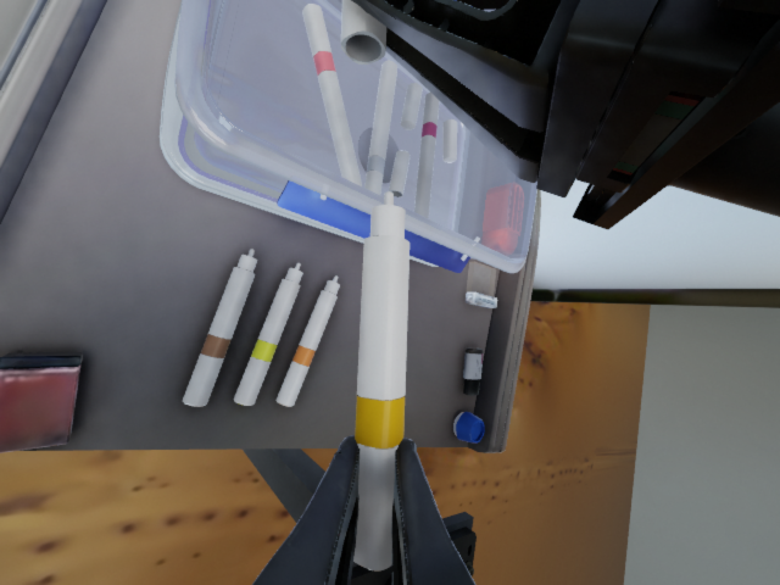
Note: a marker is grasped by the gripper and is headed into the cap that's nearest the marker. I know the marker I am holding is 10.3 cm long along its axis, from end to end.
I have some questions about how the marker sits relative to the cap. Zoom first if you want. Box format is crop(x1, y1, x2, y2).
crop(100, 0, 530, 430)
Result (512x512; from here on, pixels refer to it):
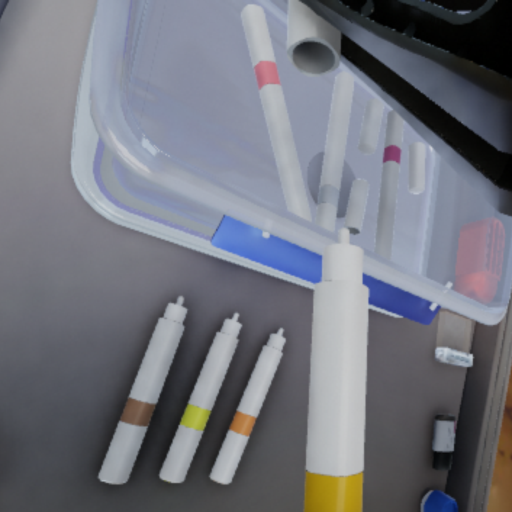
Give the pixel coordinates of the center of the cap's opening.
(313, 58)
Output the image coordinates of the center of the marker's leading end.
(344, 227)
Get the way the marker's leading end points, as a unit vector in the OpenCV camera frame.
[0.04, -0.99, 0.12]
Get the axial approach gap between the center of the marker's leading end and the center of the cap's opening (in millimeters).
44 mm
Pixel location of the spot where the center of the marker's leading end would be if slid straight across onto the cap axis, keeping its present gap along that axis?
(307, 227)
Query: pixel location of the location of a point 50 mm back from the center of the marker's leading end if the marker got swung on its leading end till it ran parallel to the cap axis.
(337, 423)
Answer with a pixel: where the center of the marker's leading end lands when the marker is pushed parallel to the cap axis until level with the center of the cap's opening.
(350, 58)
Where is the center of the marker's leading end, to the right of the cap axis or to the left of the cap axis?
right
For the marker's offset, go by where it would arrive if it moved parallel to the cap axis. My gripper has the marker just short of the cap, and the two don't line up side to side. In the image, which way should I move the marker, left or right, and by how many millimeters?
Left, 9 mm
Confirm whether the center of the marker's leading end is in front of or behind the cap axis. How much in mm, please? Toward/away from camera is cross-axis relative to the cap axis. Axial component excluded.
in front, 1 mm
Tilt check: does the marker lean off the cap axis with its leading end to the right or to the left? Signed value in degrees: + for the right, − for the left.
0.5
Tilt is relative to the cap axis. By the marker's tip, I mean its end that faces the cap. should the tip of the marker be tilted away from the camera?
no
